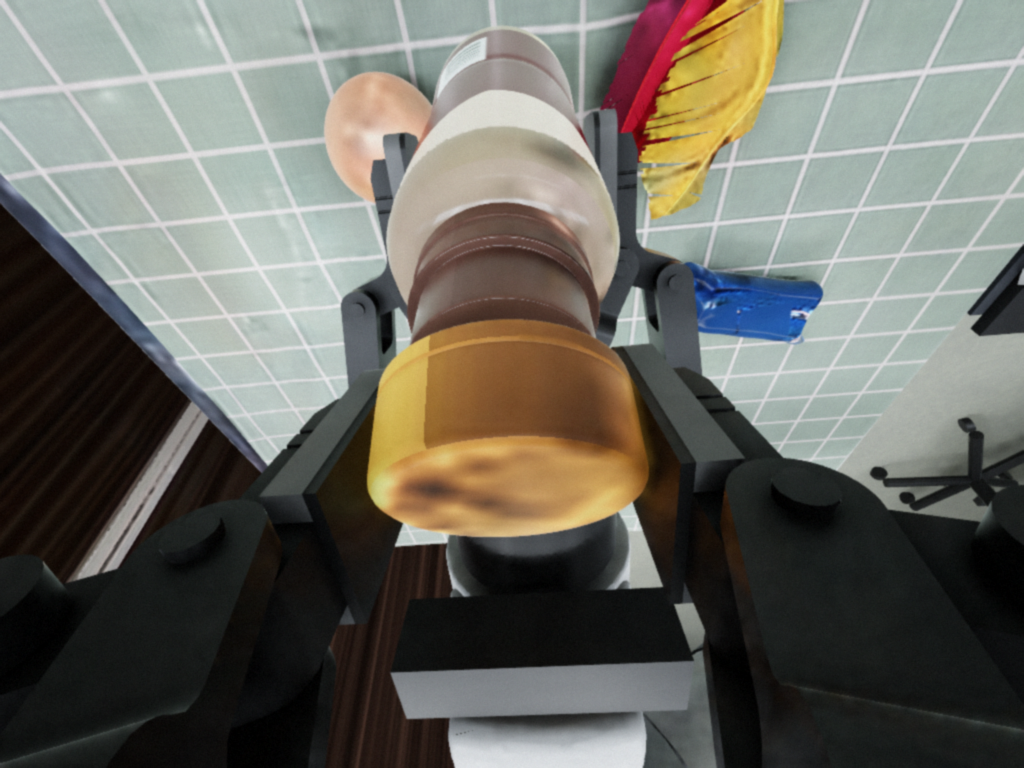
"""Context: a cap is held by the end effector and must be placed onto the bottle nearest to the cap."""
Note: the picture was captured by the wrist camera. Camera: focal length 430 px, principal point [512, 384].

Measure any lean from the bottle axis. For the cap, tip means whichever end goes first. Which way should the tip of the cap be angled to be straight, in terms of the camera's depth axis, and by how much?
Away from the camera, 9°
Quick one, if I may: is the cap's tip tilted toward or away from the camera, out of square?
Toward
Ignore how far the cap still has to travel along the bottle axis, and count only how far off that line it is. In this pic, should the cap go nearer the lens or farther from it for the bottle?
Farther
